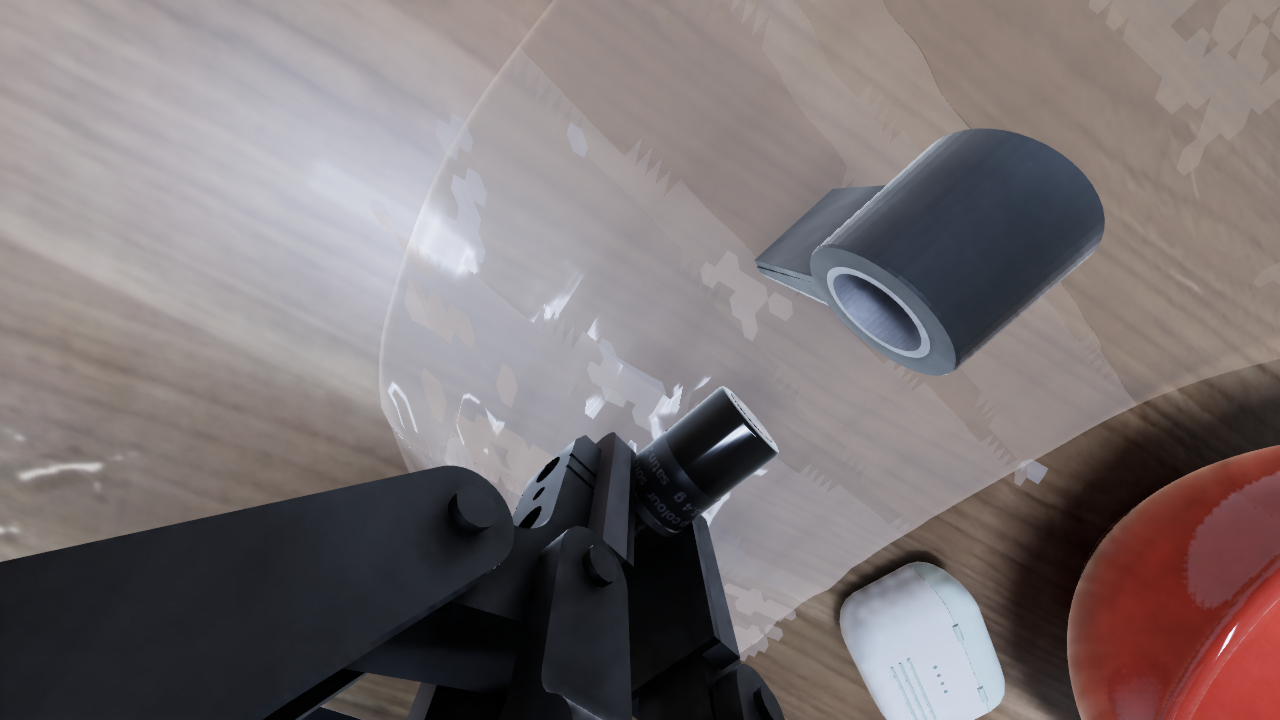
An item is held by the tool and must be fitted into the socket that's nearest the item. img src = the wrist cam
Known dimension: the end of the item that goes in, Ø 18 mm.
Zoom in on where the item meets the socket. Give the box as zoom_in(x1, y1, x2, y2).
zoom_in(570, 210, 980, 620)
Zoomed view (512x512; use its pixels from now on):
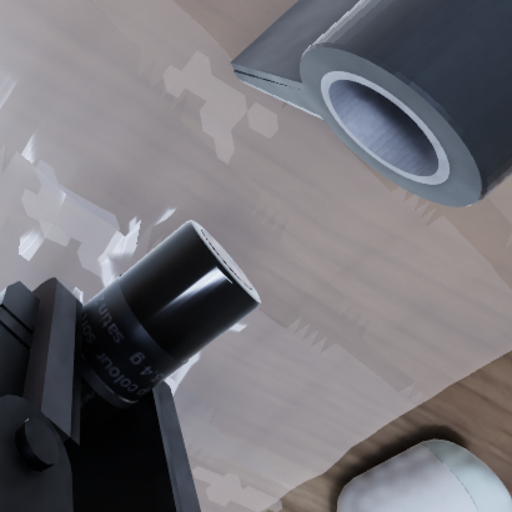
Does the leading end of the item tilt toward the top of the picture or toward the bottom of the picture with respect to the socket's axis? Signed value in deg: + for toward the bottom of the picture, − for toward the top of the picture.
3
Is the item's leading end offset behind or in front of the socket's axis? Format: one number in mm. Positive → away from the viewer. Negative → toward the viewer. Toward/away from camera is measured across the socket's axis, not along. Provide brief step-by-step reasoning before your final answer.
Leading end at [227, 258], socket at [379, 128]
Gap along the axis ≈ 31.0 mm
Pushed straight in, it lands at [370, 132]
Its miss has a component of 9.1 px away from the viewer
Scale that way ≈ 2.43 px/mm
Offset = 9.1 / 2.43 = 3.7 mm
Final answer: 3.7
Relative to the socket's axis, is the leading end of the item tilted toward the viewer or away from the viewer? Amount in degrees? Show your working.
If it were straight, the item would be seen about 88° from end-on
It's seen about 95° from end-on
Its rear end leans 95 - 88 = 7° away from the viewer, so its leading end points toward the viewer
Final answer: toward, 7°
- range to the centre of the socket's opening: 9.5 cm
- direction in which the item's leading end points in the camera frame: [0.73, -0.65, -0.20]
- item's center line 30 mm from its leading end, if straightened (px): [95, 374]
